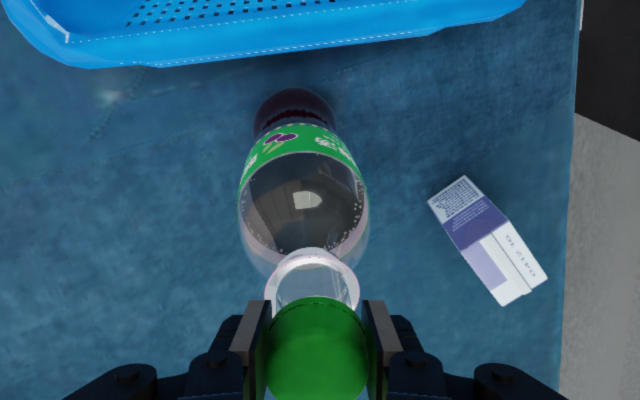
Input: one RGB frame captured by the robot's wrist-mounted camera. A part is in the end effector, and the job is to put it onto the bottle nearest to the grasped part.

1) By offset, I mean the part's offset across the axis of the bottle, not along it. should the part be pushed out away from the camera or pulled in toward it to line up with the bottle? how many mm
pulled in toward the camera, 2.4 mm
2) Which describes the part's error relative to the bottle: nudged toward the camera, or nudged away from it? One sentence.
It's nudged away from the camera.
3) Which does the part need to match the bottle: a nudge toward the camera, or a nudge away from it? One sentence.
It needs a nudge toward the camera.
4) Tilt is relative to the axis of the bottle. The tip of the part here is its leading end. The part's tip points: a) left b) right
b
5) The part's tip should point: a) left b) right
a
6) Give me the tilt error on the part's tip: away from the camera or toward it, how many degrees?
Away from the camera, 5°
